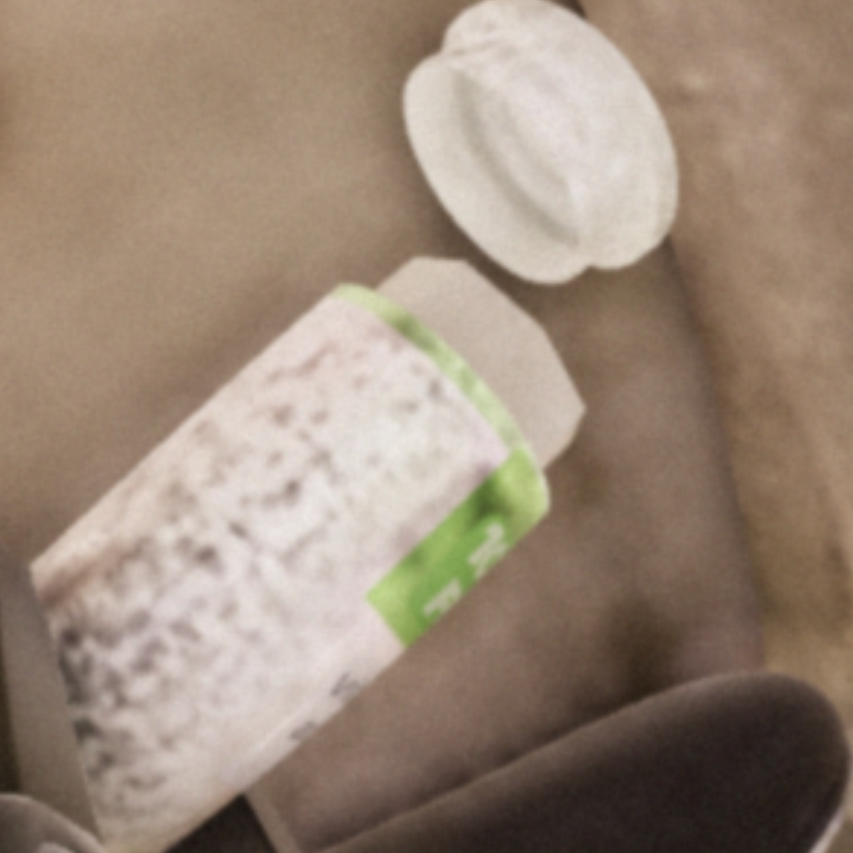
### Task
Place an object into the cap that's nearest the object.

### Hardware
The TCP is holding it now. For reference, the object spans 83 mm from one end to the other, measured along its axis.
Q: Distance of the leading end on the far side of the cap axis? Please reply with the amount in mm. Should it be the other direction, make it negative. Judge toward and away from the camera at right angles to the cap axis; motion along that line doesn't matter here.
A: -4.9
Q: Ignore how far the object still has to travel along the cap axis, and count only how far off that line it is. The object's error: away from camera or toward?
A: Toward the camera.
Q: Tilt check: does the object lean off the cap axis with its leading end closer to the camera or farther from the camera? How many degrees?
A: 1° farther
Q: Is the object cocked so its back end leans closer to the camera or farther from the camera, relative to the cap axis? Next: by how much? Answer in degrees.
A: 1° closer
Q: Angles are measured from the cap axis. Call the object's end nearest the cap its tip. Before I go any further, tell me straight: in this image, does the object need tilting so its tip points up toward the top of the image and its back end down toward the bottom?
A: No
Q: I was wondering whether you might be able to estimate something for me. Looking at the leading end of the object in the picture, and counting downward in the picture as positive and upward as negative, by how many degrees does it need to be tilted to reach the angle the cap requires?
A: +5°
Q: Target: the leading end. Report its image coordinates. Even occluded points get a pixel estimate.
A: (494, 350)
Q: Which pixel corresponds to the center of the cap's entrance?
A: (488, 176)
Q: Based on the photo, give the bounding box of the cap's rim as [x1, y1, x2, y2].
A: [408, 64, 579, 279]
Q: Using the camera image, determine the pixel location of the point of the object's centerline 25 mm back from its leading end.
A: (305, 522)
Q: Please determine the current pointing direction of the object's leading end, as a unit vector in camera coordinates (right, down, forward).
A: [0.75, -0.66, 0.05]
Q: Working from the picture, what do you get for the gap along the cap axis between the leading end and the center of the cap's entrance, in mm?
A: 13.4
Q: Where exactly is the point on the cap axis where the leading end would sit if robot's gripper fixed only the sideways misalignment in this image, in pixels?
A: (394, 238)
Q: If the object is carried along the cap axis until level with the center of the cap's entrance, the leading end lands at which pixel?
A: (588, 279)
